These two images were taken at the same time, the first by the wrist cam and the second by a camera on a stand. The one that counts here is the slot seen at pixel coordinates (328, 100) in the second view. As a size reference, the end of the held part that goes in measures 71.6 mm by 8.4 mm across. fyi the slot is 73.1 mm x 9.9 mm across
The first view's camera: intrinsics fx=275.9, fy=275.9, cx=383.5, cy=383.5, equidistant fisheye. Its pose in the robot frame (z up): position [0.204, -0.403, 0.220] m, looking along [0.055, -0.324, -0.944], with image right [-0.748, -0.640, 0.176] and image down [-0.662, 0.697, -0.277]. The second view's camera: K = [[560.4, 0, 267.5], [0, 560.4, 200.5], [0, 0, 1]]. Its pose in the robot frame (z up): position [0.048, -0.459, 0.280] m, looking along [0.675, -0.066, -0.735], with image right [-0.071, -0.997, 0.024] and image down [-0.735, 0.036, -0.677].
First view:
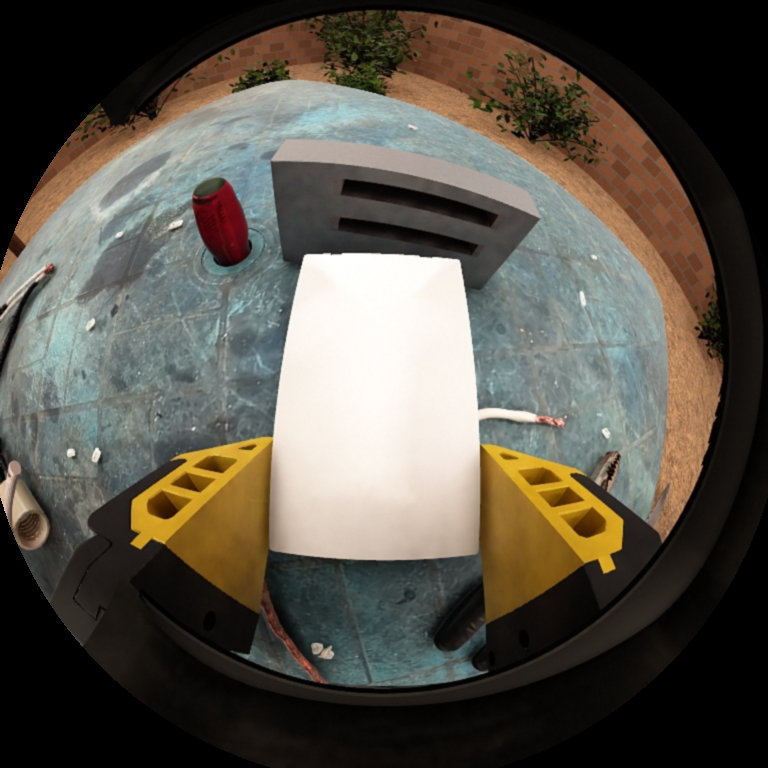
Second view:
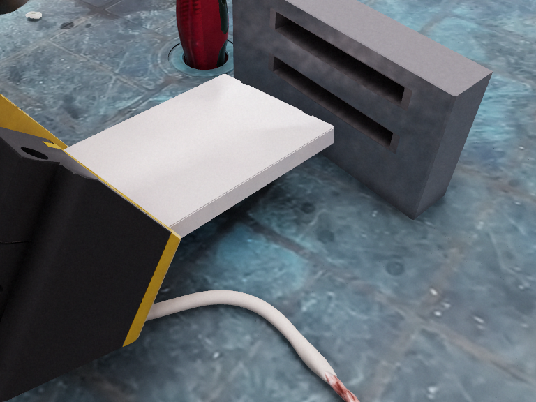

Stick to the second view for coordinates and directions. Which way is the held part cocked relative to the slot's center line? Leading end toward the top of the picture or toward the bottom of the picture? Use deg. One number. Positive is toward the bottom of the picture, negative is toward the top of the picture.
0
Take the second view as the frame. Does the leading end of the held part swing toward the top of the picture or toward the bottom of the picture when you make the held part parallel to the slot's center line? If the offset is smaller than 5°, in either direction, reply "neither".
neither
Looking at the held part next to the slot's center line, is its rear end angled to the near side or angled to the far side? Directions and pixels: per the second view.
Near side
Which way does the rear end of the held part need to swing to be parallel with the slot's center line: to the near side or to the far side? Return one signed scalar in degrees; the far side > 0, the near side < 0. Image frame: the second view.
2
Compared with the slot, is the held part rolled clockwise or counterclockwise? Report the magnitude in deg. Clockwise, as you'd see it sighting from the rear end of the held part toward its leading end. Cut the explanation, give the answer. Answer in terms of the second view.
10° counterclockwise
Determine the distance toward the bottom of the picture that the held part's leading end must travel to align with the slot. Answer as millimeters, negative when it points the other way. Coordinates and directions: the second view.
9.8
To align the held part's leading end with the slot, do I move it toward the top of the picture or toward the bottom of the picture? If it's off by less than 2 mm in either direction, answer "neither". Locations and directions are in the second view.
Down
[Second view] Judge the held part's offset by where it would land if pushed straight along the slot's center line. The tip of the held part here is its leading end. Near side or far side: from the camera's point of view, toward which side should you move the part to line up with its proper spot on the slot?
Near side
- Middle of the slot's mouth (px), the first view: (409, 235)
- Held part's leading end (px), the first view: (381, 258)
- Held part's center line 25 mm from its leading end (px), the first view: (380, 301)
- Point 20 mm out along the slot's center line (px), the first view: (410, 263)
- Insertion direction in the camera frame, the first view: [0.04, -0.96, 0.29]
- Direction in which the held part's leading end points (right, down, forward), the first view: [0.02, -0.95, 0.31]
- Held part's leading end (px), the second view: (276, 104)
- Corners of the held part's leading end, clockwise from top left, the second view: (224, 73), (336, 125), (336, 141), (226, 87)
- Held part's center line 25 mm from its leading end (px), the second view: (234, 127)
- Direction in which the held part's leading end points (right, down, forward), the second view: [0.73, -0.47, 0.50]
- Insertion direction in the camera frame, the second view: [0.74, -0.48, 0.47]
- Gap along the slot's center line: 19.4 mm
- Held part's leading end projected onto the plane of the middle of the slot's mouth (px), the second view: (306, 87)
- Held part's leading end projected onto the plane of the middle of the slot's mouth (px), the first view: (383, 231)
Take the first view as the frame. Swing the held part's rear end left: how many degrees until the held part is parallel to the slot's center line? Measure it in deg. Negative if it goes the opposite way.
1
